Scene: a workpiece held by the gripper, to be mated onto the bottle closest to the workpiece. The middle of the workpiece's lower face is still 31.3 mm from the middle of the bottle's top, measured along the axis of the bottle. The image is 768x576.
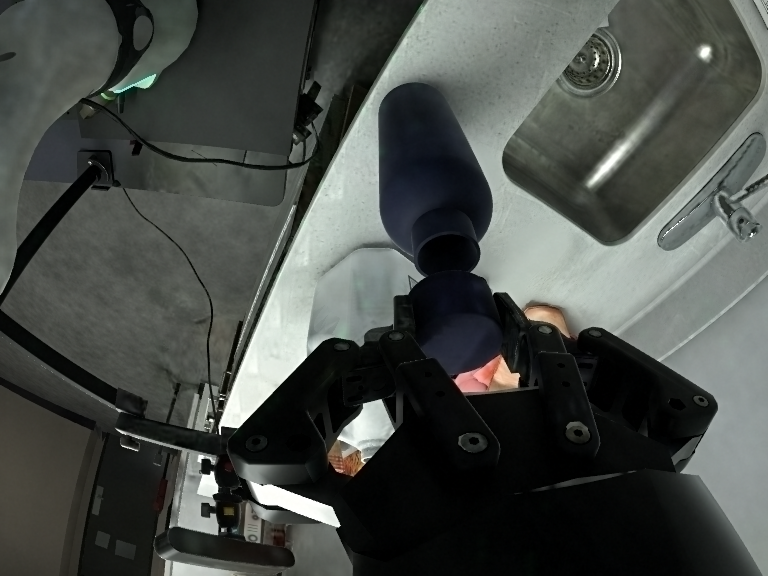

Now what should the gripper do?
Tilt the workpiece's rear end 6 deg farther from the camera, pivoting on its leading end. Move the workpiece 3.6 mm right. Then guide it straight on.
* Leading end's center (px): [448, 303]
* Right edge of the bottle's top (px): [480, 251]
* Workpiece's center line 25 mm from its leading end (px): [456, 343]
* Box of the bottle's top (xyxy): [413, 231, 480, 281]
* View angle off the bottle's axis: 44 deg
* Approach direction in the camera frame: [-0.02, -0.73, 0.68]
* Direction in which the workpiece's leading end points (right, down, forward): [-0.01, -0.66, 0.75]
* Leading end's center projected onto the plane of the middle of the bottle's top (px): [440, 259]
